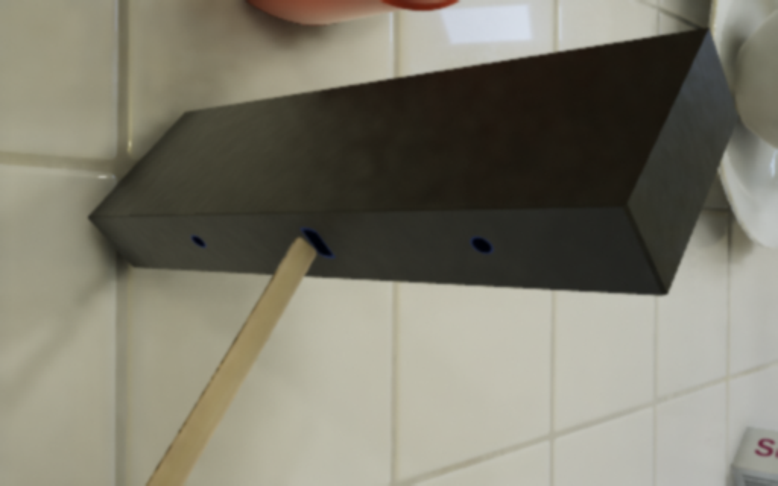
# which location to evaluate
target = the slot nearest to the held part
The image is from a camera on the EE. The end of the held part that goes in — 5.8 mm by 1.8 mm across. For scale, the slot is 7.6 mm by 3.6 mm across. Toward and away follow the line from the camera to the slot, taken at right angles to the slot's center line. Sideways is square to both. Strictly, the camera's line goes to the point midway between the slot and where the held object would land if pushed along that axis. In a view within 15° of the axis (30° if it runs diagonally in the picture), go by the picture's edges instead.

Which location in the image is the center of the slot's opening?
[317, 243]
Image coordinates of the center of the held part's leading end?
[306, 244]
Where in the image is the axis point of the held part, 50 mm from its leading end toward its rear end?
[171, 461]
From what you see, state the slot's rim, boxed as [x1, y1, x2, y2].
[303, 230, 332, 256]
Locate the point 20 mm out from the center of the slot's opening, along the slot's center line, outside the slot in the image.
[264, 318]
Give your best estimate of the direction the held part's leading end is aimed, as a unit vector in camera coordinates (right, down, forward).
[0.39, -0.71, 0.58]
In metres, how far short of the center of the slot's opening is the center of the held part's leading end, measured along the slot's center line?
0.003 m
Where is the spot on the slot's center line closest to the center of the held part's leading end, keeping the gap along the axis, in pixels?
[311, 252]
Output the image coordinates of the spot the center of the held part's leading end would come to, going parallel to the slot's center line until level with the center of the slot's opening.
[313, 235]
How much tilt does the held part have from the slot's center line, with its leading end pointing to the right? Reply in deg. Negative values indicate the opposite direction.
-3
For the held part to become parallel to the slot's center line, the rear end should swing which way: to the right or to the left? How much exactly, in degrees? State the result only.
Left, 3°
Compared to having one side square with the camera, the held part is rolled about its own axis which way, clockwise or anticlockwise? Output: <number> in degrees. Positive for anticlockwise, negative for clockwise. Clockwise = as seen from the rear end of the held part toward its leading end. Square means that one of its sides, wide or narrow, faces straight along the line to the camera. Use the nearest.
-16
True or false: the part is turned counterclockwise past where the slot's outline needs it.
True
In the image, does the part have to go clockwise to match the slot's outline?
Yes.
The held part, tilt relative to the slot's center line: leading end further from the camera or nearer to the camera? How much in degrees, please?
Further, 5°
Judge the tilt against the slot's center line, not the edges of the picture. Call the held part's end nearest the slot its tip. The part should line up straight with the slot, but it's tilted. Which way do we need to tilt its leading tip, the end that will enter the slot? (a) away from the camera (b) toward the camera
b
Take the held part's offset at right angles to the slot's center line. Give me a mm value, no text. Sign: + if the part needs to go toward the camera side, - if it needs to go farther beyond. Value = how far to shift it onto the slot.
-2
